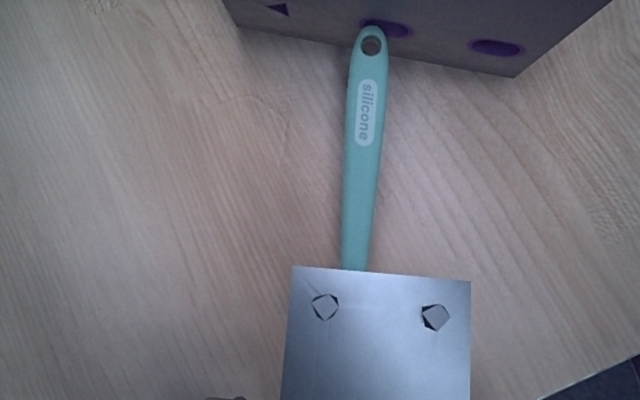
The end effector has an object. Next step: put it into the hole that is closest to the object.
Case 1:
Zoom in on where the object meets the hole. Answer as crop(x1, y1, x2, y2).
crop(250, 0, 480, 230)
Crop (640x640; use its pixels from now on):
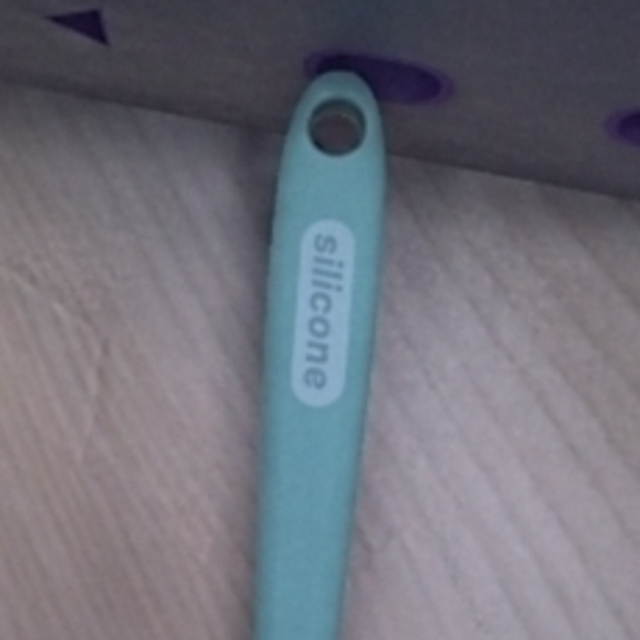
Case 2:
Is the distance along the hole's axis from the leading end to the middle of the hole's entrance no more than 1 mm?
Yes
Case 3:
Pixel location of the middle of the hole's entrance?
(378, 78)
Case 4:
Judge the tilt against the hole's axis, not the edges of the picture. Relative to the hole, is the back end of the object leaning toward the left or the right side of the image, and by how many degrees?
Toward the right side, 7.8 degrees
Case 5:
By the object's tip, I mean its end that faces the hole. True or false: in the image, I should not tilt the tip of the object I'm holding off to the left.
True
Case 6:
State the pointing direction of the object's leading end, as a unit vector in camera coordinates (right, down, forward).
[0.07, -1.00, -0.04]
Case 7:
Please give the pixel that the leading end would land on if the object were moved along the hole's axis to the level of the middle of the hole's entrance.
(340, 71)
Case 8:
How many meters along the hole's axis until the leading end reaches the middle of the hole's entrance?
0.0004 m
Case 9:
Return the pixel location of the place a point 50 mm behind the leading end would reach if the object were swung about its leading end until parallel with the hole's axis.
(261, 440)
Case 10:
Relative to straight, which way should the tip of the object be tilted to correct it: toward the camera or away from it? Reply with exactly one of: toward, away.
away
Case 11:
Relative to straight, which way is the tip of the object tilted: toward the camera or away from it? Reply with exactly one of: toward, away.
toward
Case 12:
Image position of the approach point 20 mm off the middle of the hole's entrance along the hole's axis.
(347, 224)
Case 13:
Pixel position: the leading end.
(340, 74)
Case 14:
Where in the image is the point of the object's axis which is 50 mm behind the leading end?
(311, 450)
